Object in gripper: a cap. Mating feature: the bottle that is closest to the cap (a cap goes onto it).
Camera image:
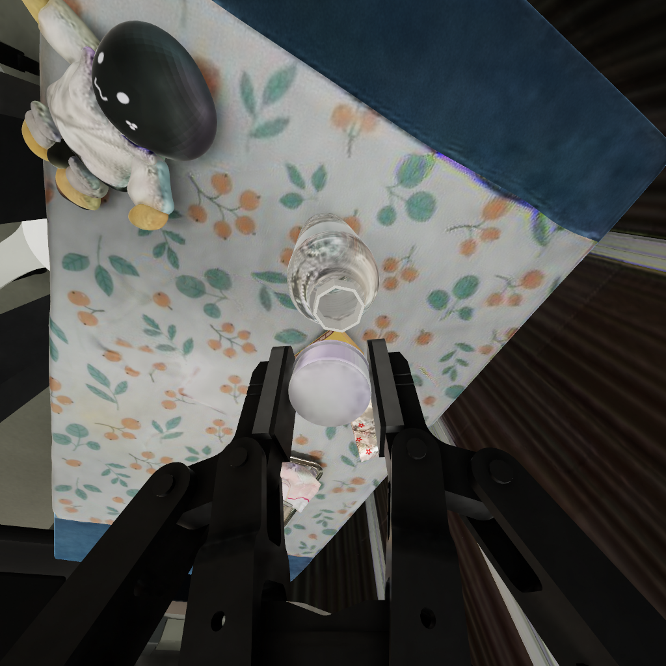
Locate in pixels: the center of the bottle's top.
[338, 310]
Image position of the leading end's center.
[331, 374]
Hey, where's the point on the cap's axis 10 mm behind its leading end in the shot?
[330, 389]
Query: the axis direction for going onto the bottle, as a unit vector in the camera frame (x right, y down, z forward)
[-0.06, -0.48, 0.87]
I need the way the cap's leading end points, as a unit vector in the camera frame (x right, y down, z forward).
[0.03, -0.40, 0.92]
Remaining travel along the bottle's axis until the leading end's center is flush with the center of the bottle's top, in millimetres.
35 mm
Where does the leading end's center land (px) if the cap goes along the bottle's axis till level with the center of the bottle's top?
[327, 332]
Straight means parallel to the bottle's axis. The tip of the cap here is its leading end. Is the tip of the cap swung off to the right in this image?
Yes.
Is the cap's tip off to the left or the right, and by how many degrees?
The right, 4°
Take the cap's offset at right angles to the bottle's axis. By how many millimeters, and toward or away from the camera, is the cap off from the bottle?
12 mm away from the camera.
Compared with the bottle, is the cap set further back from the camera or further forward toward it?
Further back
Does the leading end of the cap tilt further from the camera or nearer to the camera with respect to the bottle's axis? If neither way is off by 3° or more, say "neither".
Further
